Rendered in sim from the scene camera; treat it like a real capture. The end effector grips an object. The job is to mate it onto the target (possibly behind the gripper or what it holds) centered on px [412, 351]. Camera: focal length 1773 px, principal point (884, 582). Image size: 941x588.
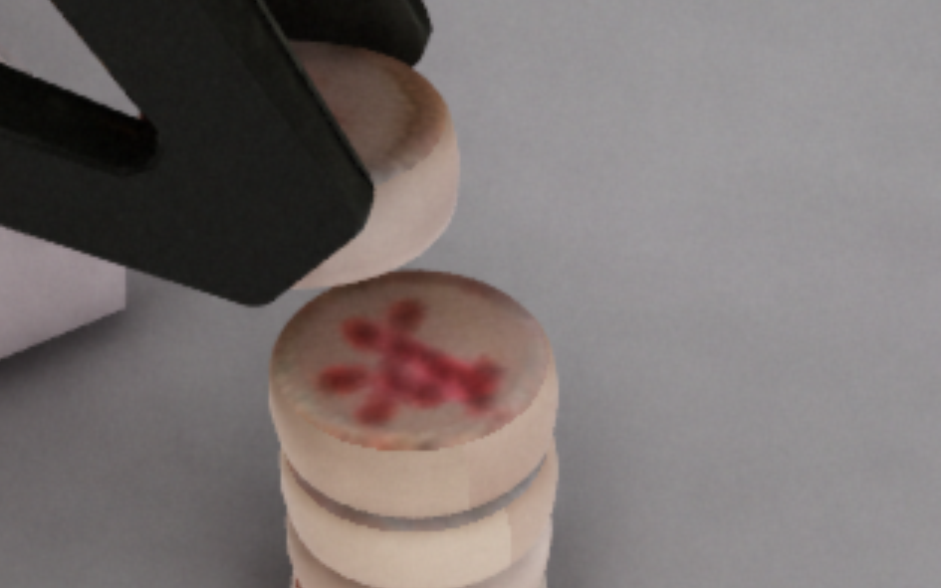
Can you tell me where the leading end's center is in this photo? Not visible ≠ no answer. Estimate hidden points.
(308, 208)
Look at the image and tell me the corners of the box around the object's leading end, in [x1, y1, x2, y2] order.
[154, 128, 457, 297]
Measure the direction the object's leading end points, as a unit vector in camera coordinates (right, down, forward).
[-0.11, 0.69, 0.72]
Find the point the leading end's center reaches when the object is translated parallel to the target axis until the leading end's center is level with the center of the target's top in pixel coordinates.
(323, 313)
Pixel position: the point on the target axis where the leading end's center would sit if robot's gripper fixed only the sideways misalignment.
(403, 246)
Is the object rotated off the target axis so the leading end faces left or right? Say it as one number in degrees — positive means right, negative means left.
0
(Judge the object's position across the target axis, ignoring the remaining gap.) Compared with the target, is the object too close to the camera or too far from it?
Too far
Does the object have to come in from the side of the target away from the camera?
Yes
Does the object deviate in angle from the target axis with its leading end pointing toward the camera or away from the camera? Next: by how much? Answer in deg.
toward, 3°
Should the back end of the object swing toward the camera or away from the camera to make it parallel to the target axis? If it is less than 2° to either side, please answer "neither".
toward
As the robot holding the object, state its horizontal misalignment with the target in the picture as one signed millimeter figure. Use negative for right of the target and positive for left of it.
+7.7 mm
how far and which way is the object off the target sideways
7.7 mm left
